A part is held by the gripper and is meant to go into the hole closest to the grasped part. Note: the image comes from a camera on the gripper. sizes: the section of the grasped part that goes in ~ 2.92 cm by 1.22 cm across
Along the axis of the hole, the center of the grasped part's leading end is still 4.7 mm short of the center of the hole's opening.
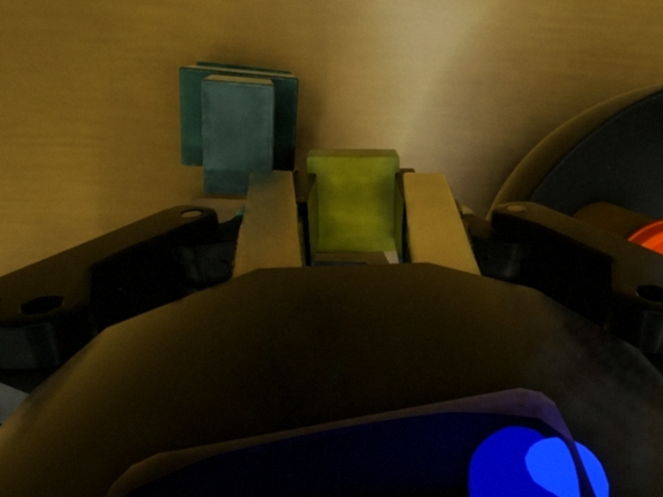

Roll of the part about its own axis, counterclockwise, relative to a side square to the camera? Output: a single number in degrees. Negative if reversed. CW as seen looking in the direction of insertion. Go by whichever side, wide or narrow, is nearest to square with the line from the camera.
0
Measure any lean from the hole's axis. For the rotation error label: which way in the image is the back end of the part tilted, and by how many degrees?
Left, 5°
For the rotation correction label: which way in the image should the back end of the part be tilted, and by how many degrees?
Right, 5°
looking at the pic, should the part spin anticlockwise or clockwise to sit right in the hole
anticlockwise
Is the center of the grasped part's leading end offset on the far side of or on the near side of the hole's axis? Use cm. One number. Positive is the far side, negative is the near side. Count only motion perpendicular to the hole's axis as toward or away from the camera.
1.02
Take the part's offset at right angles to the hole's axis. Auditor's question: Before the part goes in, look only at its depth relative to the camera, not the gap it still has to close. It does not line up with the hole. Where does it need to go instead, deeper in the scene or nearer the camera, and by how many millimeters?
Nearer the camera, 10.2 mm
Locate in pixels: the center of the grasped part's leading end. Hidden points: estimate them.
(354, 247)
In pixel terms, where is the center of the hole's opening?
(321, 270)
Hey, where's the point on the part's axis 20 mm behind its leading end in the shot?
(353, 191)
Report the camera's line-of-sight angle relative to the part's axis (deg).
69
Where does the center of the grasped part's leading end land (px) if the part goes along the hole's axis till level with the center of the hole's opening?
(352, 260)
